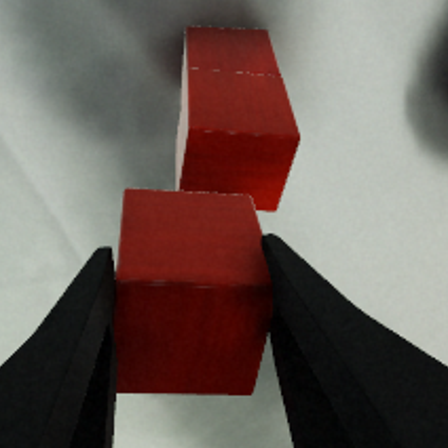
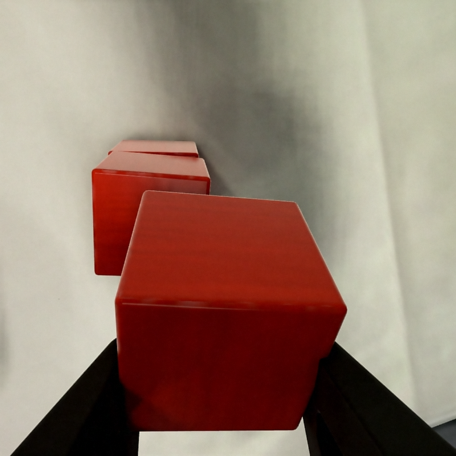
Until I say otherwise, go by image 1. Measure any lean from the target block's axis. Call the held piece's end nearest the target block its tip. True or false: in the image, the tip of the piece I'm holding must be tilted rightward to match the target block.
True
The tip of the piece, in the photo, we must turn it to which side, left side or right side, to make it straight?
right
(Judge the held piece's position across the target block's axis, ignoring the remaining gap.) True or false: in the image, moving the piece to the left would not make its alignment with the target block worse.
False
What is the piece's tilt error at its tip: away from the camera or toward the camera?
The tip is off by 12° away from the camera.
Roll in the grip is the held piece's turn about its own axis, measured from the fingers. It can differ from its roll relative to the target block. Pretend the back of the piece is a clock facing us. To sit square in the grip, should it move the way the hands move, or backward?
It should move backward, 9°.
